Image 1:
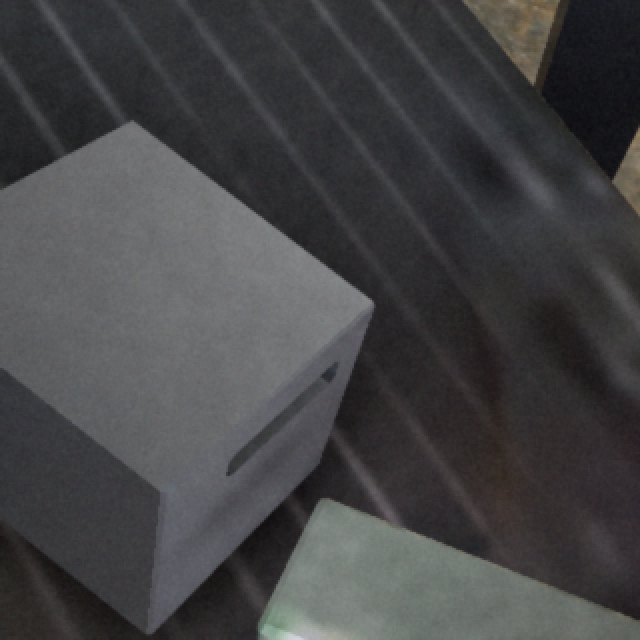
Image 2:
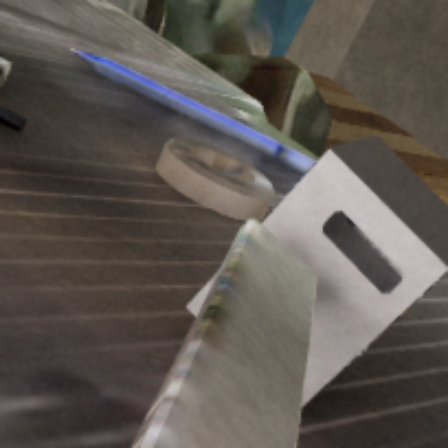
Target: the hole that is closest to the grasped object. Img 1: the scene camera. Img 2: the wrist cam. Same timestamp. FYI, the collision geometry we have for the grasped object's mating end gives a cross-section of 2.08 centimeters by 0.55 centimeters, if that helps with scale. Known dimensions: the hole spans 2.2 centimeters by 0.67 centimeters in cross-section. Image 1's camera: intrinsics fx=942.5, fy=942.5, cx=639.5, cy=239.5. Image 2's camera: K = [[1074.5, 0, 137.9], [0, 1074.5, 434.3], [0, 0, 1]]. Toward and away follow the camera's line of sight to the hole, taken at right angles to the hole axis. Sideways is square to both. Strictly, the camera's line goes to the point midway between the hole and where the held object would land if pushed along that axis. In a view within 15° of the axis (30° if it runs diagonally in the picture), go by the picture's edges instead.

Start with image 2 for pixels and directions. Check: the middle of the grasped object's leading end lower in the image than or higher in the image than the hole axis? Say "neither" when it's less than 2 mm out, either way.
Higher

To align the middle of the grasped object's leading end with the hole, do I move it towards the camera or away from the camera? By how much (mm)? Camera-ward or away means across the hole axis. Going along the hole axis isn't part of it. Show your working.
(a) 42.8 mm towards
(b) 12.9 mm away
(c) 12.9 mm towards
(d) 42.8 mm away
Image 2: leading end at [279, 253], hole at [362, 252]
Image 1: leading end at [285, 561], hole at [285, 416]
Let g be the gap along the axis, d the offset away from image 2's camera, and s the offset downward in image 2
s ≈ -8.5 mm
In image 2 it looks 15.4 mm out along the axis: 0.28 g + 0.96 d + 0.06 s = 15.4
In image 1 it looks 13.1 mm out along the axis: 0.97 g + 0.17 d + 0.16 s = 13.1
Solving: g = 12.6 mm, d = 12.9 mm
Final answer: c

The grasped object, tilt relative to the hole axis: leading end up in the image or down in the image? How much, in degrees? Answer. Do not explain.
Up, 11°

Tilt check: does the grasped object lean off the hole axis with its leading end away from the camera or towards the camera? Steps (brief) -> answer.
Leading end at [279, 253]
50 mm back along its center line: [261, 319]
If it were straight, that would be at [193, 294]
The difference has a component of 44.4 px towards the camera
At about 5.09 px/mm, that's 44.4 / 5.09 = 8.7 mm
Its rear end leans asin(8.7 / 50) = 10° that way, so its leading end points away from the camera
Final answer: Away
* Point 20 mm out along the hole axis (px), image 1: [397, 501]
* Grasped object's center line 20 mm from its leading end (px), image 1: [420, 614]
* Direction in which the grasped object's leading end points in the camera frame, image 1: [-0.93, -0.38, -0.04]
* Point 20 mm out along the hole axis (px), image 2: [338, 266]
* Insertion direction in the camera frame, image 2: [0.43, -0.29, 0.86]
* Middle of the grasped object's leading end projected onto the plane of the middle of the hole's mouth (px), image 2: [296, 245]
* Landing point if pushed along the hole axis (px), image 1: [215, 506]
